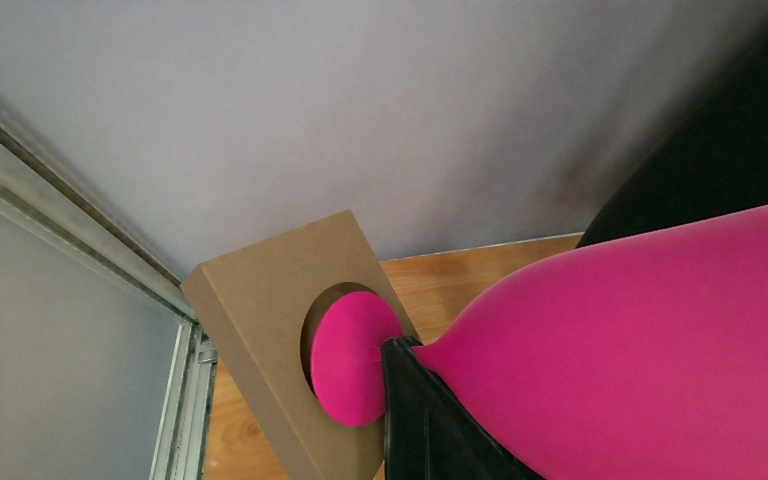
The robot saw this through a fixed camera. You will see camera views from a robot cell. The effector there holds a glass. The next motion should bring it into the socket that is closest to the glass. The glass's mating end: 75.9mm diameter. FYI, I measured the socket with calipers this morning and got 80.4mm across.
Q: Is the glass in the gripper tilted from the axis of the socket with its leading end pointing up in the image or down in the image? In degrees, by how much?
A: Up, 6.4°
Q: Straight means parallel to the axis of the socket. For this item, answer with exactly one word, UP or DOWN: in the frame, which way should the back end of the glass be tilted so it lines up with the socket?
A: UP
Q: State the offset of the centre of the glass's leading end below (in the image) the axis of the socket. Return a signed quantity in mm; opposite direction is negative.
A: 7
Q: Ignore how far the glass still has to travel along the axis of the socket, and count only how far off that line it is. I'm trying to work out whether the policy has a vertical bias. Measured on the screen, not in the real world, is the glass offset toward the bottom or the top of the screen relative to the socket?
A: Bottom
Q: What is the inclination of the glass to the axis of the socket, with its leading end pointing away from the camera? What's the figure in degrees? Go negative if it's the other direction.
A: -1.2
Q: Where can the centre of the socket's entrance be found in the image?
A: (357,342)
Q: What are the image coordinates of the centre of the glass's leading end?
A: (363,353)
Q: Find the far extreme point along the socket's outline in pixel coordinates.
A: (398,336)
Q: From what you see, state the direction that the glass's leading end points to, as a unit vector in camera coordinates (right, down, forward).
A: [-0.72, 0.24, 0.65]
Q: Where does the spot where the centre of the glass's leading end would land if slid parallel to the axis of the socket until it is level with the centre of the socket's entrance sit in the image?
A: (357,354)
